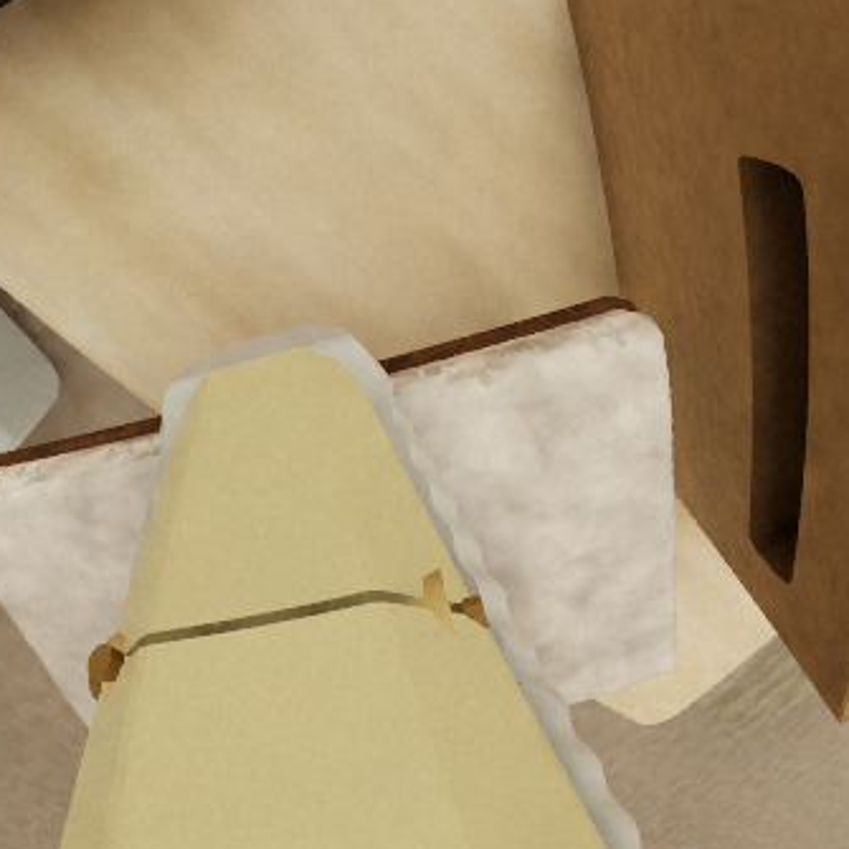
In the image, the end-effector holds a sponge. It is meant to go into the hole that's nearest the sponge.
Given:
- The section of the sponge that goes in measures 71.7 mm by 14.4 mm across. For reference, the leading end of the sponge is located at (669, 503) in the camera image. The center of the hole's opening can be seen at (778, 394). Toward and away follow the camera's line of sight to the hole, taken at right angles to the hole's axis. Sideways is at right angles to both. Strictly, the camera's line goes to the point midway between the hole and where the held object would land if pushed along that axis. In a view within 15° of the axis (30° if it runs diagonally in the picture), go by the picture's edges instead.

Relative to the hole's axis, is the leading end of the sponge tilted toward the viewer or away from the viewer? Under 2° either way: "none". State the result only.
none

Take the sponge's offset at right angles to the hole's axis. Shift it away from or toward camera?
Toward

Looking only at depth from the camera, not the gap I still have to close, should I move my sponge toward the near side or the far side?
Toward the near side.
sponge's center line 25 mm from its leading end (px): (519, 551)
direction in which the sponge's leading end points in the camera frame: [0.96, -0.27, -0.06]
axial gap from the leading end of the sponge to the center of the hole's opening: 20.5 mm
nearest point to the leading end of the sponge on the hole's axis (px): (665, 435)
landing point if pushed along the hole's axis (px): (777, 461)
